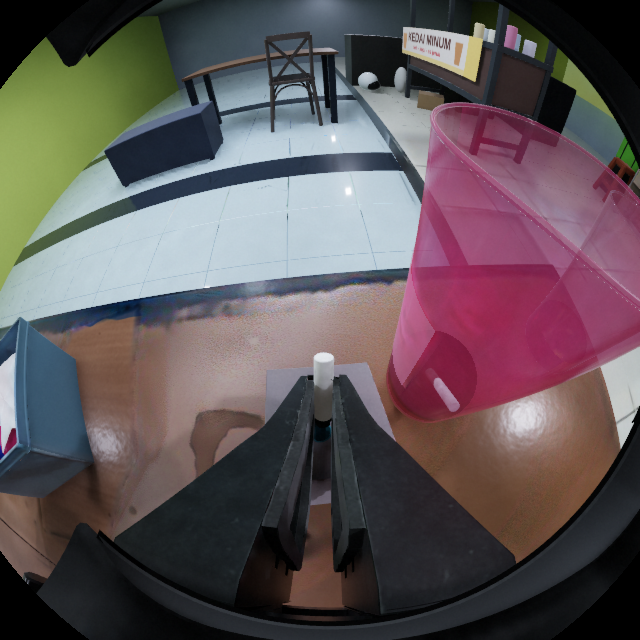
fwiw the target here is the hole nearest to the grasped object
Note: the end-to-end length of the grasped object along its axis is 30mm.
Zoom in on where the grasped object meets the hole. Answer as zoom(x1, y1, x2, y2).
zoom(260, 350, 380, 470)
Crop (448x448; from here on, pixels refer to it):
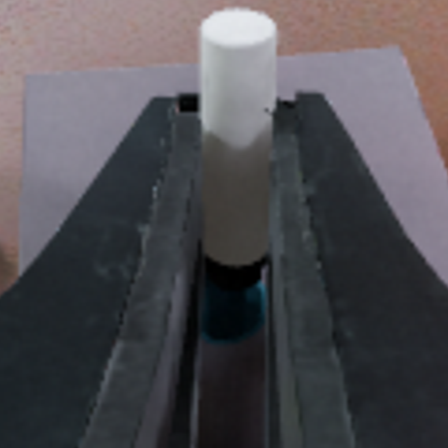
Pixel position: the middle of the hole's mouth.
[228, 306]
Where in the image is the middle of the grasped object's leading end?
[233, 284]
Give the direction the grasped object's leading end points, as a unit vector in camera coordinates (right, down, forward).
[0.00, 0.94, 0.35]
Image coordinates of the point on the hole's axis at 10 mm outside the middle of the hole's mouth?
[229, 253]
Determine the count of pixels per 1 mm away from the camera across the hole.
7.6
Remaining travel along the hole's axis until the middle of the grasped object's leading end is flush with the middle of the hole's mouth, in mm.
7.0 mm
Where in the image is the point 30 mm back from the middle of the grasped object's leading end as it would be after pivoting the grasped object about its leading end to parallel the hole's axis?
[239, 74]
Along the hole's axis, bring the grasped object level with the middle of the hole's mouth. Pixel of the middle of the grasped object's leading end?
[232, 320]
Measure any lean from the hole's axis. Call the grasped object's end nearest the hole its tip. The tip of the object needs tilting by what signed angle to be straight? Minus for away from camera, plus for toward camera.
-13°
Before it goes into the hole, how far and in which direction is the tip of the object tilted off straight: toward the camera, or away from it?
13° toward the camera
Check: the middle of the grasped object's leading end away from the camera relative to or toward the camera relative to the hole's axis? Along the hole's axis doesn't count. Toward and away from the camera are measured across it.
toward
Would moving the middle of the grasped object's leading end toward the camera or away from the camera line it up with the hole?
away
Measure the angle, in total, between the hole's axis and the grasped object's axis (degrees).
13°
